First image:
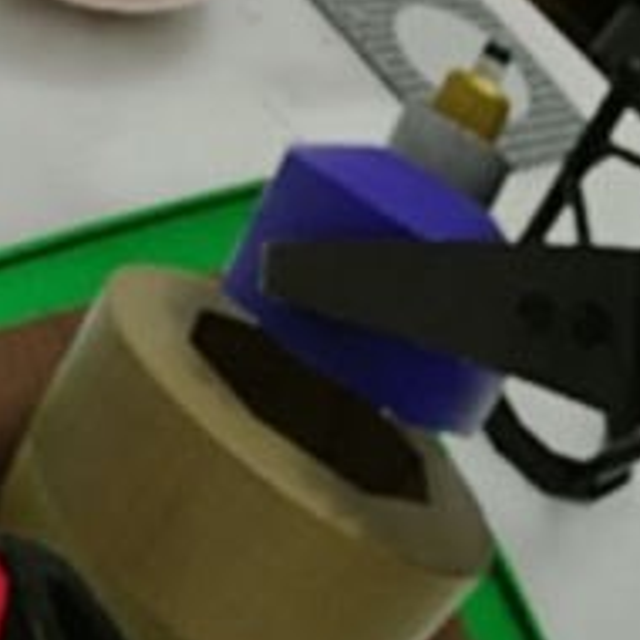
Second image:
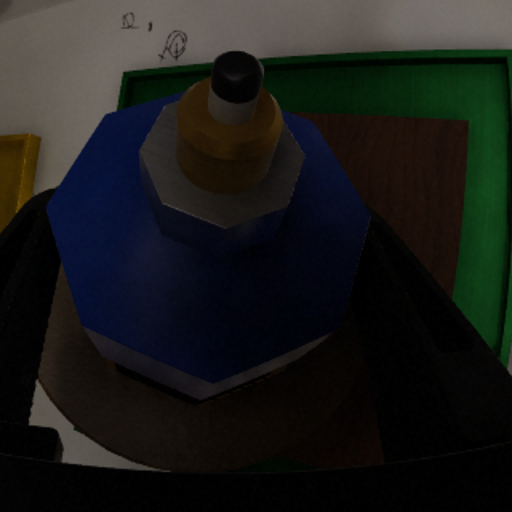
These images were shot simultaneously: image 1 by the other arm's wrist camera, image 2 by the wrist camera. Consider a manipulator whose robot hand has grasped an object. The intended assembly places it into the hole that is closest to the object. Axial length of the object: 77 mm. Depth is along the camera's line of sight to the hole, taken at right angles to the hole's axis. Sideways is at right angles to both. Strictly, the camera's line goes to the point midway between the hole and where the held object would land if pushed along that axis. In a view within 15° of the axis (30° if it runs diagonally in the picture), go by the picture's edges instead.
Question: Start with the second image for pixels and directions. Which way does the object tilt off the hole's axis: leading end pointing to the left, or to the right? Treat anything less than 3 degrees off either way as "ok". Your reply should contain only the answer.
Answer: ok
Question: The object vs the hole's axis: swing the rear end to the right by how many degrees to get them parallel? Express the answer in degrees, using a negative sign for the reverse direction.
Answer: -1
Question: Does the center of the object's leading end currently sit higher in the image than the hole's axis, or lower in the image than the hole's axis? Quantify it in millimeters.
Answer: Higher, 0.7 mm
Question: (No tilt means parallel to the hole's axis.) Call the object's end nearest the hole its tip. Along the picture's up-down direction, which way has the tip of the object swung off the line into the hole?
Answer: Downward
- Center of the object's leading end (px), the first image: (346, 348)
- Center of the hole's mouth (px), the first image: (314, 400)
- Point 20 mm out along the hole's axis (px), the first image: (360, 331)
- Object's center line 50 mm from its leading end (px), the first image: (449, 154)
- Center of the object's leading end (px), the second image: (201, 269)
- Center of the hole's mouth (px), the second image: (198, 285)
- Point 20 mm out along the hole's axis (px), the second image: (202, 266)
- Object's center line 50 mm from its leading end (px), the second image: (220, 171)
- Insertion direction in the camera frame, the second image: [0.00, 0.45, 0.89]
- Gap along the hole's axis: 14.7 mm
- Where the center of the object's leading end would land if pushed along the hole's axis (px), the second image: (199, 283)
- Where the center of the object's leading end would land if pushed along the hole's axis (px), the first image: (312, 399)
